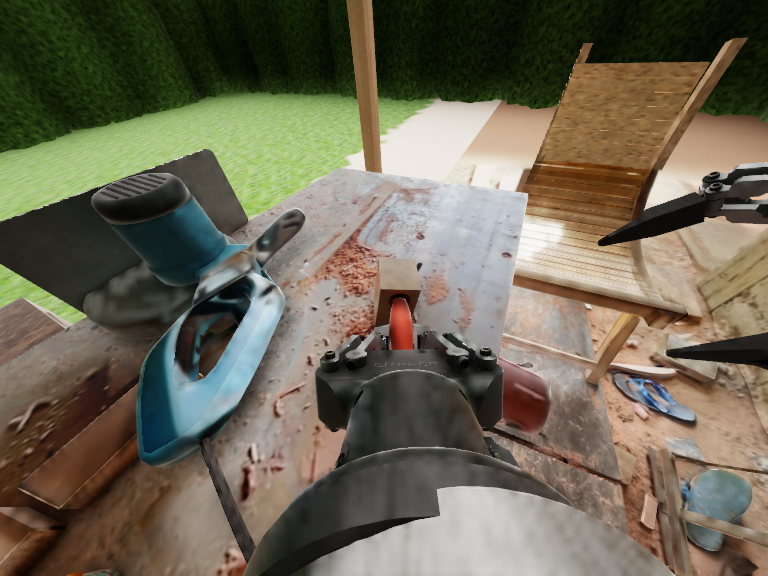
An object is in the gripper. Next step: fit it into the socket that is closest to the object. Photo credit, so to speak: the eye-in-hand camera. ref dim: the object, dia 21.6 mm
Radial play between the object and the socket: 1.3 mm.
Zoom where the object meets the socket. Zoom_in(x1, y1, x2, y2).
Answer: zoom_in(340, 270, 440, 370)
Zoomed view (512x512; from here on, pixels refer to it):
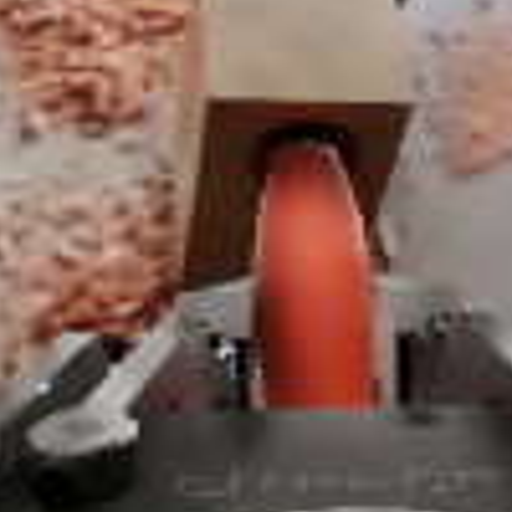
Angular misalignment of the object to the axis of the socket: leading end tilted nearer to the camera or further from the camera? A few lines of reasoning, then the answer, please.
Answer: Leading end at [305, 160]
30 mm back along its center line: [312, 293]
If it were straight, that would be at [321, 286]
The difference has a component of 7.1 px further from the camera
At about 2.78 px/mm, that's 7.1 / 2.78 = 2.6 mm
Its back end leans asin(2.6 / 30) = 5° that way, so its leading end points nearer to the camera
=> nearer
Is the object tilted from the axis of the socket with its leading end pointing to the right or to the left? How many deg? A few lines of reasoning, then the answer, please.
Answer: Leading end at [305, 160]
30 mm back along its center line: [312, 293]
If it were straight, that would be at [321, 286]
The difference has a component of 9.9 px to the left
At about 5.28 px/mm, that's 9.9 / 5.28 = 1.9 mm
Its back end leans asin(1.9 / 30) = 4° that way, so its leading end points to the right
=> 4° right
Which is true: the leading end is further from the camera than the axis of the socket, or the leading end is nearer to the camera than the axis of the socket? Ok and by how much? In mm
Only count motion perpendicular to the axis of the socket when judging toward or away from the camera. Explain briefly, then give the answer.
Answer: Leading end at [305, 160], socket at [304, 157]
Gap along the axis ≈ 1.2 mm
Pushed straight in, it lands at [304, 156]
Its miss has a component of 1.2 px nearer to the camera
Scale that way ≈ 2.96 px/mm
Offset = 1.2 / 2.96 = 0.4 mm
=> 0.4 mm nearer
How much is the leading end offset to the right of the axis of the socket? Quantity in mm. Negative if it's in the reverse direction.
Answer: 0.1
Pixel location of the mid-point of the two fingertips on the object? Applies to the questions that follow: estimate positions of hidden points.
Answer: [311, 283]
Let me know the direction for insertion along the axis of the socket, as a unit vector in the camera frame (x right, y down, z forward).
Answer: [-0.06, -0.75, 0.66]
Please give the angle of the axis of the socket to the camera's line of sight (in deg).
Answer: 52
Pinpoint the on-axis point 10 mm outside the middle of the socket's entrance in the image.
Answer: [309, 196]
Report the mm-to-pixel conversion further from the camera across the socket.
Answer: 3.0
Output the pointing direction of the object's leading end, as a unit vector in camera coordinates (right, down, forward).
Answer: [-0.01, -0.81, 0.58]
